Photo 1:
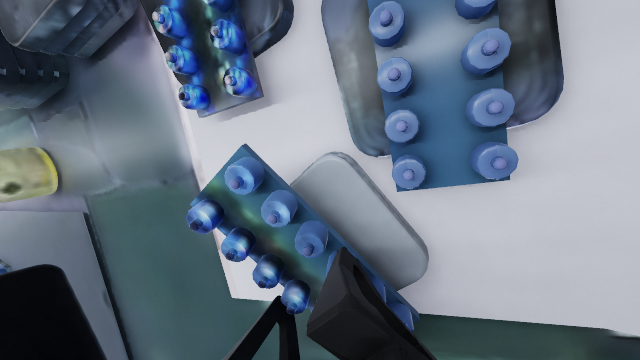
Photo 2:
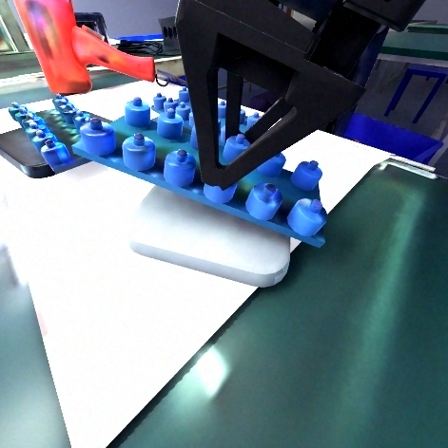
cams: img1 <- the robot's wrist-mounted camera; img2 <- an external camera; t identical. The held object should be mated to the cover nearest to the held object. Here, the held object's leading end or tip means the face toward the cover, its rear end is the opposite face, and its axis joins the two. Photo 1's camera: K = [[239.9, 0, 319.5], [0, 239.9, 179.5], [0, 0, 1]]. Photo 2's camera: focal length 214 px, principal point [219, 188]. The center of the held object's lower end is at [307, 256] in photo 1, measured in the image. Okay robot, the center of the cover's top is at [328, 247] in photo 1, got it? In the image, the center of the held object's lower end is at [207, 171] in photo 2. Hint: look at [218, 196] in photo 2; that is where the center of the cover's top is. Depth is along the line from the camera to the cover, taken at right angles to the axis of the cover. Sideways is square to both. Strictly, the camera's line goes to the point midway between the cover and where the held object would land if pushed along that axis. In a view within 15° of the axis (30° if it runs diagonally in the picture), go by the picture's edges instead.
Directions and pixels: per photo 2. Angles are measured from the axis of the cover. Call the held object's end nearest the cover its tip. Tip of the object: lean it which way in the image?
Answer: Right

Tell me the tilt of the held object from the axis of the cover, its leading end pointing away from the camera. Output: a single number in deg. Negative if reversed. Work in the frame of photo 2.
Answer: +4

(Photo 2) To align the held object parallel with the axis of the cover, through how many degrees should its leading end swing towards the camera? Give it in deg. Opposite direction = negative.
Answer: +4

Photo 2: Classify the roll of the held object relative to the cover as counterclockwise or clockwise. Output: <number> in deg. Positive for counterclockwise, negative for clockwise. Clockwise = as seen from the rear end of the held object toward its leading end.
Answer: -1

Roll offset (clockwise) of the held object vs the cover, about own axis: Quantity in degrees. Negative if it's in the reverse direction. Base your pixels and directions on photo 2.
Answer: +1

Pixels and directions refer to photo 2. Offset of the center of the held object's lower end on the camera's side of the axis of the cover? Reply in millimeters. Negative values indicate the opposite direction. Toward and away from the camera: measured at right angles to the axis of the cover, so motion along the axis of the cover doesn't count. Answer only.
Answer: 0

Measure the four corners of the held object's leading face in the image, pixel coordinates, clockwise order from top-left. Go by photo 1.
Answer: [246, 142], [418, 312], [353, 340], [195, 200]

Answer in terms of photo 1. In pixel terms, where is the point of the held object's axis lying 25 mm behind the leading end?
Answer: [298, 284]

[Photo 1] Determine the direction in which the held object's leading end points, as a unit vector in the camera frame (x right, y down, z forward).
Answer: [0.18, -0.39, 0.90]

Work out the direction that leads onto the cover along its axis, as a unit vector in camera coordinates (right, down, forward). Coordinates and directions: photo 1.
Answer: [0.33, -0.23, 0.91]

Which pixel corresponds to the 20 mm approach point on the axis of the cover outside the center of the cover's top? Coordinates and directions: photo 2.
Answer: [219, 176]

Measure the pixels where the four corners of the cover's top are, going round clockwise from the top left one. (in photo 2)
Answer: [181, 150], [293, 168], [289, 281], [112, 235]

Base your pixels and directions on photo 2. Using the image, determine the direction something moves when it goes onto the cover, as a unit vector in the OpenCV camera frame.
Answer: [-0.01, 0.76, 0.65]

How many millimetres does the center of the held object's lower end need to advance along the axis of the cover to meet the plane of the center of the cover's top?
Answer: 24 mm

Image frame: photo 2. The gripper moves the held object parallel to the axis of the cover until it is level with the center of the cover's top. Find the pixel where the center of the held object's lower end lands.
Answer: [208, 196]

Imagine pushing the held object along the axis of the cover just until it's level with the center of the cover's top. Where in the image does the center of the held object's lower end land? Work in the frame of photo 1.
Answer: [319, 241]
